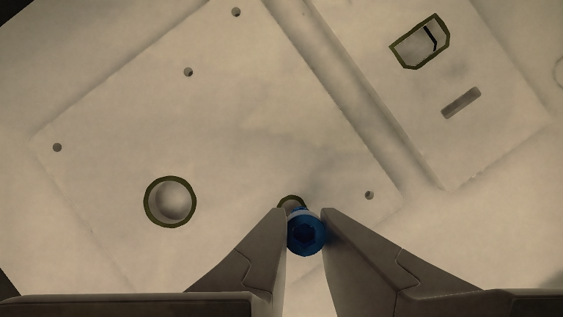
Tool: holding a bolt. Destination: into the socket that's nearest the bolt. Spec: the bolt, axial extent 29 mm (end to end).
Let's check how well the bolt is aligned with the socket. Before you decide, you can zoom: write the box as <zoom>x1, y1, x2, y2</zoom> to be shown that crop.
<zoom>250, 160, 350, 260</zoom>
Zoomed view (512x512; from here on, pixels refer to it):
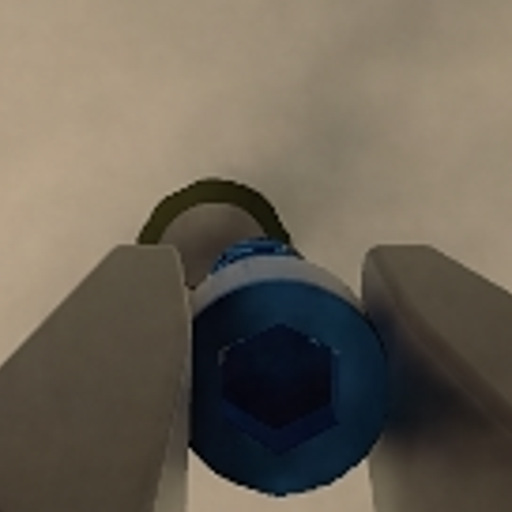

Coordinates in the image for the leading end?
(261, 292)

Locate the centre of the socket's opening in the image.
(213, 259)

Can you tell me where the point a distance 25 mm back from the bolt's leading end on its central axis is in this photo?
(278, 376)

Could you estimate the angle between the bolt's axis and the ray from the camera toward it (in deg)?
12 degrees

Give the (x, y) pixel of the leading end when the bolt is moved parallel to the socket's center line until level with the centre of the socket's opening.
(257, 271)

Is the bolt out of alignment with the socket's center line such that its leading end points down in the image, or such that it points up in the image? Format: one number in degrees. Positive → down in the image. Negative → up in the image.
1

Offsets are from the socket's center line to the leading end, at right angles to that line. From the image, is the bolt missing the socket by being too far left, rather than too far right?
No

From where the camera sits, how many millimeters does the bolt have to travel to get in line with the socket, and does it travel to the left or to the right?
3.5 mm, to the left

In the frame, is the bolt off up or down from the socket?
down

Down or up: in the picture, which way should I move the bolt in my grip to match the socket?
up

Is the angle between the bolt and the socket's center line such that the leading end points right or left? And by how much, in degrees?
0 degrees
